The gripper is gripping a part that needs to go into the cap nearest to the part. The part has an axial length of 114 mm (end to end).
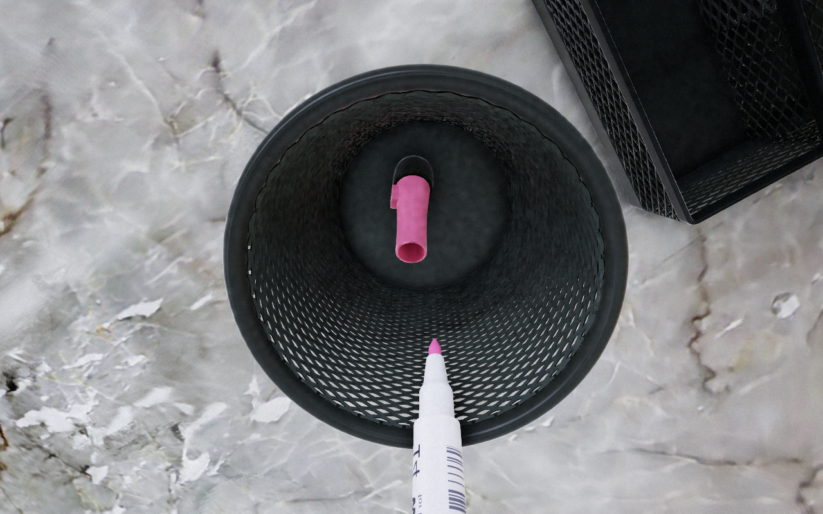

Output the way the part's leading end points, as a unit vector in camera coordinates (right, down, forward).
[0.02, -0.66, 0.75]

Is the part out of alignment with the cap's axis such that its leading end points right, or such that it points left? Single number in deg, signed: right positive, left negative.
+0.4

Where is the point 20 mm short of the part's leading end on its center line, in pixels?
[436, 407]

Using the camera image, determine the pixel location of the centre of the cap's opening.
[411, 252]

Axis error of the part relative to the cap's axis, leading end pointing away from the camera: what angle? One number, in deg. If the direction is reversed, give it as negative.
+4.7

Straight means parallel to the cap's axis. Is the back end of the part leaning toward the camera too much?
Yes

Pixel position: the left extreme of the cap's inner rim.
[397, 252]

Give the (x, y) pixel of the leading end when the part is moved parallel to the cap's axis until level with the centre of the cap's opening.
[431, 252]

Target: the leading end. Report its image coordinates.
[434, 339]

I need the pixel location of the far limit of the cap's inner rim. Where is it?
[411, 261]

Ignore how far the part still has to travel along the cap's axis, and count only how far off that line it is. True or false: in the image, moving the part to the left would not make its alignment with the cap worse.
True

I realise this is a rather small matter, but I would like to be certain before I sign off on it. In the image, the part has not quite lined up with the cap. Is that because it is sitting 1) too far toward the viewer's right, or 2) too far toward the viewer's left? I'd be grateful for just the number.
1
